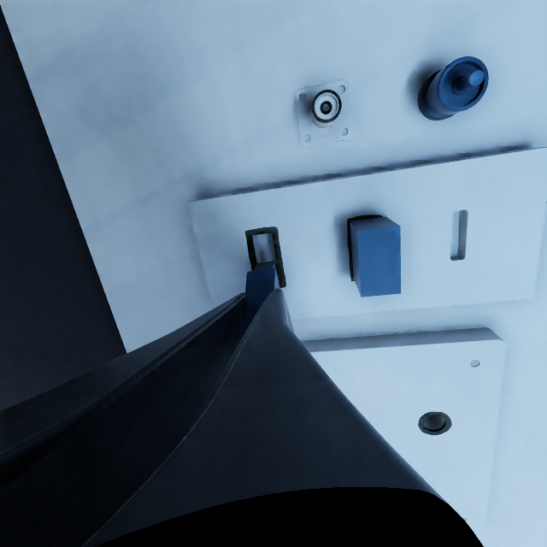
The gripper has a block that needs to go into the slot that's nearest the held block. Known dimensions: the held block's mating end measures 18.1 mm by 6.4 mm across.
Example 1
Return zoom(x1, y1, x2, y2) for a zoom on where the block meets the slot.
zoom(190, 160, 360, 330)
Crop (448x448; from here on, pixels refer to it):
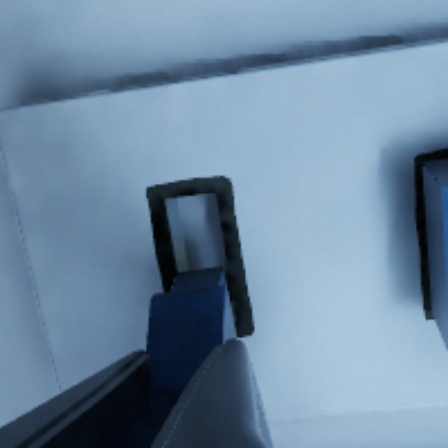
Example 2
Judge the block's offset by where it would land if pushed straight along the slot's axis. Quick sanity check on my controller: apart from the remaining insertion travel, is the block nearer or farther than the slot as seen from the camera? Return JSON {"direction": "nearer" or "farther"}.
{"direction": "farther"}
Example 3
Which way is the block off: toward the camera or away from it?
Away from the camera, 7.4 mm.
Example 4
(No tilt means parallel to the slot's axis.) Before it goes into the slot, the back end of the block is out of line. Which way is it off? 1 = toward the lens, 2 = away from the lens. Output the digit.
2
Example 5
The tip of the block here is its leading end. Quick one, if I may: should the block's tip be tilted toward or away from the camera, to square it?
Away
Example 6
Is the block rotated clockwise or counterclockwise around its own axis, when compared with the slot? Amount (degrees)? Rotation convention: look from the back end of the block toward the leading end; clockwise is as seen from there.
counterclockwise, 1 deg
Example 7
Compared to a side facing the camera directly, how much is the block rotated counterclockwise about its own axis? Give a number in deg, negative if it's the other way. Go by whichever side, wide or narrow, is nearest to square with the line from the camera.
+22
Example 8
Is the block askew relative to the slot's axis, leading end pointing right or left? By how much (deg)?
left, 2 deg
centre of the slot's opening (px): (200, 262)
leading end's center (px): (212, 329)
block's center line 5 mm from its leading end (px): (208, 345)
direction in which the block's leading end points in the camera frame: [0.09, -0.41, 0.91]
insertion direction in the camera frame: [0.11, -0.34, 0.93]
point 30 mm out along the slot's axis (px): (163, 348)
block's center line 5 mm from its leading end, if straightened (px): (207, 343)
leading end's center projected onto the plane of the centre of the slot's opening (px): (215, 320)
